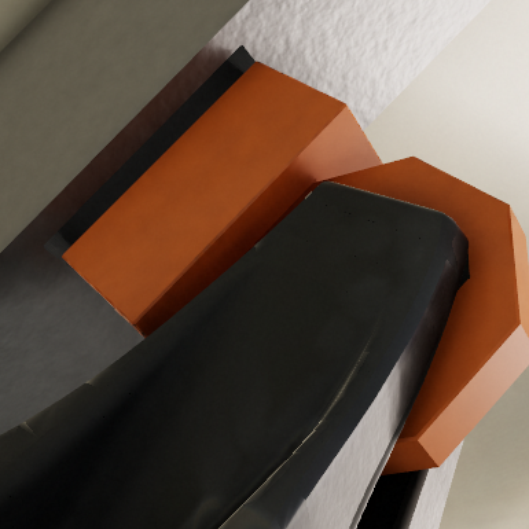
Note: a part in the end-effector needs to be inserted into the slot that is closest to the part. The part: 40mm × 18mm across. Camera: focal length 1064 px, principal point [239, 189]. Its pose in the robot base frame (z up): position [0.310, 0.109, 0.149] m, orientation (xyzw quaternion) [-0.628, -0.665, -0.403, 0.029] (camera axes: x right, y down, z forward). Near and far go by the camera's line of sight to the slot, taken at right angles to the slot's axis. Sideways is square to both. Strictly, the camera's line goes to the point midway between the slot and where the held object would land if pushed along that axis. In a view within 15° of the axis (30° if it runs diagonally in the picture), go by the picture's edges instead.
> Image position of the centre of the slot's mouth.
[176, 177]
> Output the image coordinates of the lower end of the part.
[191, 193]
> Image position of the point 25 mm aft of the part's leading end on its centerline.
[291, 263]
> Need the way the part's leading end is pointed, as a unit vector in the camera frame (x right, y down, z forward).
[-0.55, -0.36, 0.75]
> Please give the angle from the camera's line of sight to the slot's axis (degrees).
44.8
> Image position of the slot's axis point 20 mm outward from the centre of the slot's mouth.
[248, 249]
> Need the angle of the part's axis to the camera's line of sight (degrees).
39.6
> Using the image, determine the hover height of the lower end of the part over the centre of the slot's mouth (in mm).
4.6
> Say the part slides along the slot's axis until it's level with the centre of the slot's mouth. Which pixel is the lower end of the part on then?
[176, 178]
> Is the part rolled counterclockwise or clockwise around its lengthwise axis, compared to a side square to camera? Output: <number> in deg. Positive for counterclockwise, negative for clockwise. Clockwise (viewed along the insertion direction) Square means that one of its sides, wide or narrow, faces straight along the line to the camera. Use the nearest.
-12.1
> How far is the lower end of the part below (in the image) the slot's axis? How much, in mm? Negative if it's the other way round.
0.0
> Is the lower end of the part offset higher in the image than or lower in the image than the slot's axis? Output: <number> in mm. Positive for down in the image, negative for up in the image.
0.0
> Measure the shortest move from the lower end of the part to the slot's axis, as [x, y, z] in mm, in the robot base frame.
[0.0, 0.0, 0.0]
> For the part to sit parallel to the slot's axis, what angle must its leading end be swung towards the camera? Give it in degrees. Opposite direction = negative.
6.7
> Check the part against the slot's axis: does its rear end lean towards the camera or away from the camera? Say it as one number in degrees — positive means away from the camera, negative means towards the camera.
-6.7
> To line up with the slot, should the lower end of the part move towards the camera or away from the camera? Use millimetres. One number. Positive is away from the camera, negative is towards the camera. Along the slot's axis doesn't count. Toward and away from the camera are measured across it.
0.0
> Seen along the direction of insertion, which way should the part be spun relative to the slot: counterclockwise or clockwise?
It should be spun counterclockwise.
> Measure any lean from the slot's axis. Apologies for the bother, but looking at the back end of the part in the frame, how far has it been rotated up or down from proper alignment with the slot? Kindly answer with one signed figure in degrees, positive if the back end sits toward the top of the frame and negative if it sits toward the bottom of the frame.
+5.9°
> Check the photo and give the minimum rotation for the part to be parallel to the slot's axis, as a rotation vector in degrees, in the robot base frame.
[-1, 9, 0]
